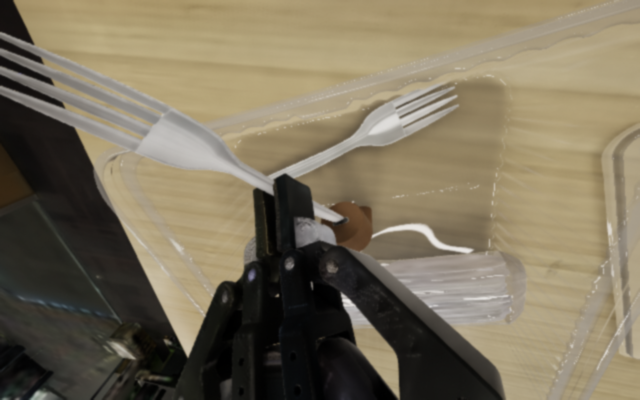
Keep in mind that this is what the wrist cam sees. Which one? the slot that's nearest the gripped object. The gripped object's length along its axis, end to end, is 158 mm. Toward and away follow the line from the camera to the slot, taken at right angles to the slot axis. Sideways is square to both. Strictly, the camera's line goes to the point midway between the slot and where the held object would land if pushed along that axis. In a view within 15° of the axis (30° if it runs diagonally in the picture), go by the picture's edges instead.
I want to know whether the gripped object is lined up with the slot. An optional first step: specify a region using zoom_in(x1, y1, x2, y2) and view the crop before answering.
zoom_in(300, 150, 400, 250)
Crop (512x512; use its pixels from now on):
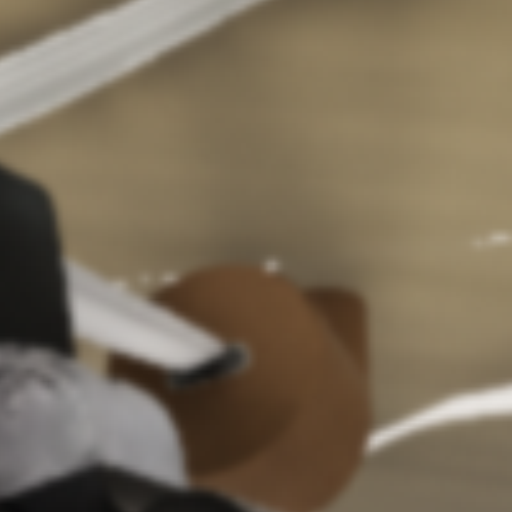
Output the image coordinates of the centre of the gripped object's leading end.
x=206, y=357
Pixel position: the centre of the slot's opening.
x=207, y=365
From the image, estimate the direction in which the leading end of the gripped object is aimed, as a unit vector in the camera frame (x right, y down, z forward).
[0.59, 0.31, 0.74]
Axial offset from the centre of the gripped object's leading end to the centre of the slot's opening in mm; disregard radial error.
1 mm
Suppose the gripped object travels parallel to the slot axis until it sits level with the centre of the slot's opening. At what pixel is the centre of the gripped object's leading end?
x=209, y=361
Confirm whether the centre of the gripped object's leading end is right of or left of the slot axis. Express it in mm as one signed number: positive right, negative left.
1
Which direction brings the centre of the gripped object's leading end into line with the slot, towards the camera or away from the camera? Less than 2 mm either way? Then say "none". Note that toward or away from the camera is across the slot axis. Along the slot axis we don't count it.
none
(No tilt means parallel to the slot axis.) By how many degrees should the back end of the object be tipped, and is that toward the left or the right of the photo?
13°, toward the right.
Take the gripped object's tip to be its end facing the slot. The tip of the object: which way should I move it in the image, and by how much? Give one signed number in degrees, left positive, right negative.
13°
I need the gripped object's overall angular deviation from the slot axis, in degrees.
14
